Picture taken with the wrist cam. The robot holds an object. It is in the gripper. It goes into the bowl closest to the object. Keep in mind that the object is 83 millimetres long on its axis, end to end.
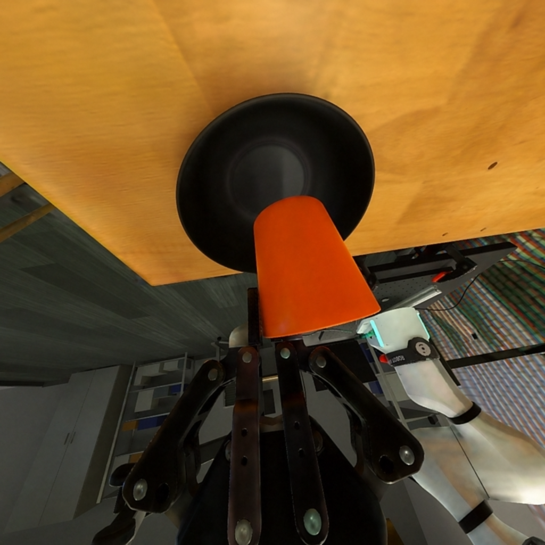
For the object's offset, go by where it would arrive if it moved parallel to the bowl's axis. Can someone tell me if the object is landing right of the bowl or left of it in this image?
It's landing right of it.
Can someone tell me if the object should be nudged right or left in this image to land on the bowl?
It should be nudged left.
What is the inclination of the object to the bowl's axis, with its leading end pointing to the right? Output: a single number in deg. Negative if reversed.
0
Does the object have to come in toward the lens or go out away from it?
out
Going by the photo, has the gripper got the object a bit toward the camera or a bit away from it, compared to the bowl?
A bit toward the camera, 15.4 mm.
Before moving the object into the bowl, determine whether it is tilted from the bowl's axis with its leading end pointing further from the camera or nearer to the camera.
Nearer
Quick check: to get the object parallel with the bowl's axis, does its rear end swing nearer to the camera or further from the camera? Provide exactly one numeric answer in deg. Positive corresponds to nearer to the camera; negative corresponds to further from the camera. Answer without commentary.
+20
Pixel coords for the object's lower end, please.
(287, 217)
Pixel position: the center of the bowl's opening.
(278, 222)
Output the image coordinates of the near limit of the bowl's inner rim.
(243, 107)
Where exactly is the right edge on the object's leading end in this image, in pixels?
(320, 206)
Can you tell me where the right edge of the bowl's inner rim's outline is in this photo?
(371, 192)
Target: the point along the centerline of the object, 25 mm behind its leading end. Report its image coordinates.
(295, 246)
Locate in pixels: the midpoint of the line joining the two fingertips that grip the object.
(262, 292)
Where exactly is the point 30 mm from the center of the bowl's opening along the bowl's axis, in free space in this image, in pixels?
(285, 245)
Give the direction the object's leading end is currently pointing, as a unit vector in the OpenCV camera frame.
[-0.24, -0.94, 0.24]
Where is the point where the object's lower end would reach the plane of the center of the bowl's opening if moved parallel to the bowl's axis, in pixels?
(283, 205)
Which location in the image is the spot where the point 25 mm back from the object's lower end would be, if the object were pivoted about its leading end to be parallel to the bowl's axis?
(294, 239)
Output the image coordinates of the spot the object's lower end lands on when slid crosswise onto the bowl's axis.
(282, 234)
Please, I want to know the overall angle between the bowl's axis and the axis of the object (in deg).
20
